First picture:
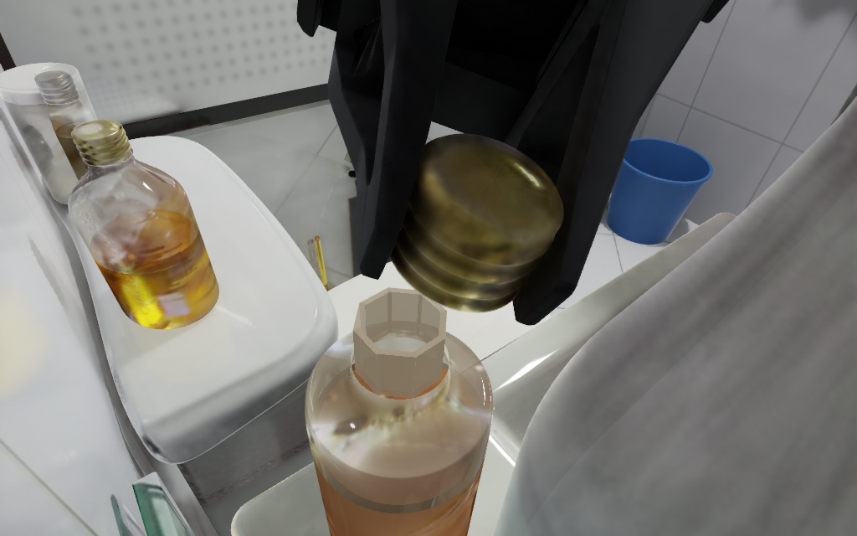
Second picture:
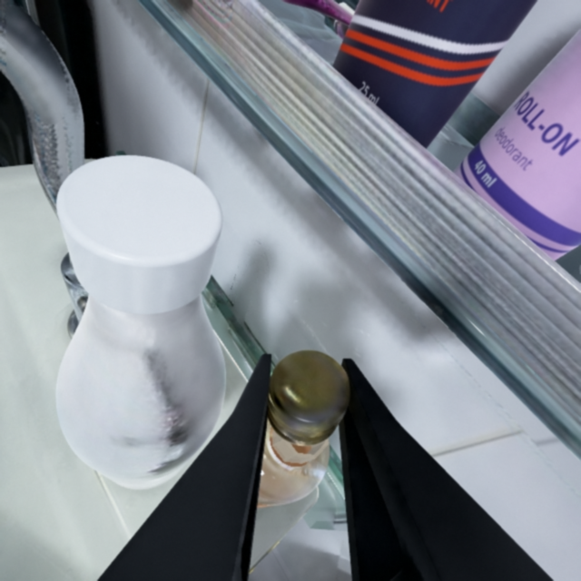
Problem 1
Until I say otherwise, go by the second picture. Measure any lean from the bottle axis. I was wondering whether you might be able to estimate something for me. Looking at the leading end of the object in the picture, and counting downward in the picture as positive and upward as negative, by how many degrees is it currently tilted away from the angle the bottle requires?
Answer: +6°
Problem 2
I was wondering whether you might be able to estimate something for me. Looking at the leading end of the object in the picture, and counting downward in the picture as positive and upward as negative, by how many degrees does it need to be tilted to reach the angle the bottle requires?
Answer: -6°
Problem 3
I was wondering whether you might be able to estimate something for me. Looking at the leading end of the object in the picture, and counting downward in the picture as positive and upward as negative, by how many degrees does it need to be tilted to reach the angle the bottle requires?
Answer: -6°
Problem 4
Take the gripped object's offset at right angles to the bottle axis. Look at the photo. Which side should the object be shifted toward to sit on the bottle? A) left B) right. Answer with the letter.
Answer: B
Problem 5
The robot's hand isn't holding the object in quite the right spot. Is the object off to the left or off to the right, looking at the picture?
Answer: It's off to the left.
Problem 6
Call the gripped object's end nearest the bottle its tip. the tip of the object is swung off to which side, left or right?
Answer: right
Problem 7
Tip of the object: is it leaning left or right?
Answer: Right.
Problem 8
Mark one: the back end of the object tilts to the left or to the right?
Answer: left
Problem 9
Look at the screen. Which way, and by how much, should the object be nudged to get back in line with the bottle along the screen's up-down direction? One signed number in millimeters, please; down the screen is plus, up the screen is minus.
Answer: +3 mm
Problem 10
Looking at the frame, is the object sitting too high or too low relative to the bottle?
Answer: Too high
